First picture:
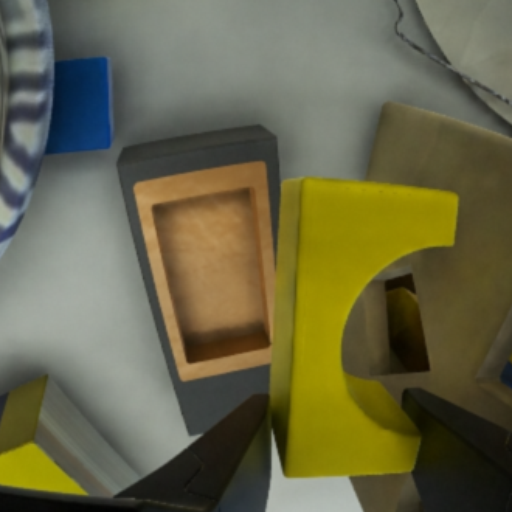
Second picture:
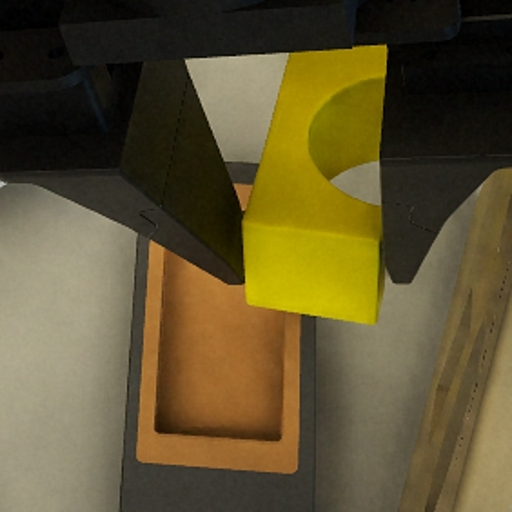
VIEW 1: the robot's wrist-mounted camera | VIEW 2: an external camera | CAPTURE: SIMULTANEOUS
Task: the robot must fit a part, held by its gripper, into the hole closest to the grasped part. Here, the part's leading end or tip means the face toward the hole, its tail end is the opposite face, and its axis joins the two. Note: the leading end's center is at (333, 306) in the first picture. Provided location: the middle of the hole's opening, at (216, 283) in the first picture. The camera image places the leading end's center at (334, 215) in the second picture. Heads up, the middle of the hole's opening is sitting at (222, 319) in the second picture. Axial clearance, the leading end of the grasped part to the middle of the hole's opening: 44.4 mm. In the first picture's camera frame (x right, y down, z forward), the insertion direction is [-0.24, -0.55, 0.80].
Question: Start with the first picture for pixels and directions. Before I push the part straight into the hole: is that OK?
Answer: No. Swing the part's tail end 18° away from the viewer, pivoting on its leading end. Turn it 11° anticlockwise, as seen from its tail end. Move the part 28 mm to the left and 6 mm away from the viewer. Then guide it straight in.
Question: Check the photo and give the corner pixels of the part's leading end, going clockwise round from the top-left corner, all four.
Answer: (280, 179), (402, 189), (374, 412), (267, 414)
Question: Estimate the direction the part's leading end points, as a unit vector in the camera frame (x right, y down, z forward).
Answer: [-0.11, -0.31, 0.94]
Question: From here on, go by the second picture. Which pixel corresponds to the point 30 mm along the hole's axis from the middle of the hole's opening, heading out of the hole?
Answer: (224, 280)
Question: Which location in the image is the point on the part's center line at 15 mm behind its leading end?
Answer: (333, 174)
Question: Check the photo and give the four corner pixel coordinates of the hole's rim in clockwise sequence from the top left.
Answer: (166, 206), (286, 212), (282, 442), (153, 432)
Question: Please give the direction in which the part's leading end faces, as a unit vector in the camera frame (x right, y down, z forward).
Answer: [0.18, 0.69, 0.70]
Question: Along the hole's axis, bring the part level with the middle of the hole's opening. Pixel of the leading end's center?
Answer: (320, 280)
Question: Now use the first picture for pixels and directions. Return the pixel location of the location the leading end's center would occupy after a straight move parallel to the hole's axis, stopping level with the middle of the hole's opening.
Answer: (287, 236)
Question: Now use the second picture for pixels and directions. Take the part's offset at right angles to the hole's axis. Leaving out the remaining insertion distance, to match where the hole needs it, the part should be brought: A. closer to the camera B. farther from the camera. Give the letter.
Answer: A
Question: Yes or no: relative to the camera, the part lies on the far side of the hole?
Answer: Yes
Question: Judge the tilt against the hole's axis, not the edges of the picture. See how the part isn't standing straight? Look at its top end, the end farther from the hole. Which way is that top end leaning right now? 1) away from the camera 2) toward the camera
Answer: 1
